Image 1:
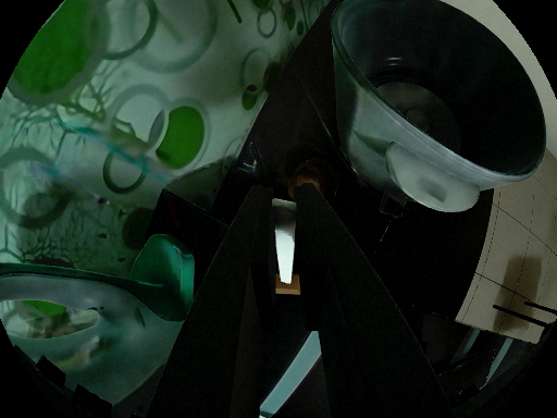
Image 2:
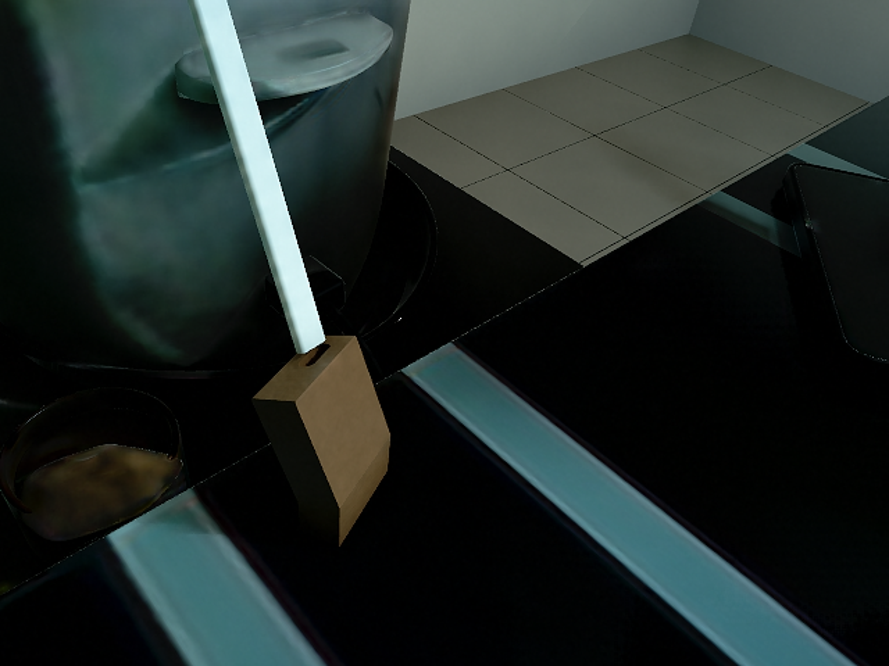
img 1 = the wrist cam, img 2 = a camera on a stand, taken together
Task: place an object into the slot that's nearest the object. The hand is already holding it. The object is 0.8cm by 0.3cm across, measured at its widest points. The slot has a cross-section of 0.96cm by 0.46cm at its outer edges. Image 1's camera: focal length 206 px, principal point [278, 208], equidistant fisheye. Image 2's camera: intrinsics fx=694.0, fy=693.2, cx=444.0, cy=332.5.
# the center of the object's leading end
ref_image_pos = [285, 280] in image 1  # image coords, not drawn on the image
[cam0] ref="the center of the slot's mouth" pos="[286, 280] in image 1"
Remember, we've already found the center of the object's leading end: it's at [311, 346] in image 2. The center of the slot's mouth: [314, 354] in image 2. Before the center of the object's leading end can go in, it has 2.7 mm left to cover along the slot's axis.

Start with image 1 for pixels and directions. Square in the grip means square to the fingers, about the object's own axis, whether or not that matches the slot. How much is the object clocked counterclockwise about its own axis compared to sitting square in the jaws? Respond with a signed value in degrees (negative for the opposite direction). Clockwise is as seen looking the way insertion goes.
-18
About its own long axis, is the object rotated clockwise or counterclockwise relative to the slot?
Clockwise
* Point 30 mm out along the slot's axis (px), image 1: [281, 272]
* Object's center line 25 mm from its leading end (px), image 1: [285, 273]
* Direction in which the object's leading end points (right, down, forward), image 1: [0.04, 0.52, 0.85]
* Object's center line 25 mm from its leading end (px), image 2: [280, 243]
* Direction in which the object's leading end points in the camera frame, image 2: [0.20, 0.90, 0.38]
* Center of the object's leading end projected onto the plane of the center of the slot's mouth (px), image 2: [315, 355]
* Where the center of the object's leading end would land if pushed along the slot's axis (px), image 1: [286, 281]
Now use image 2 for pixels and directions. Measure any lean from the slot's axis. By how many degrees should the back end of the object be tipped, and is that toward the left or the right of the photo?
4°, toward the left.
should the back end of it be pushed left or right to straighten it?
left
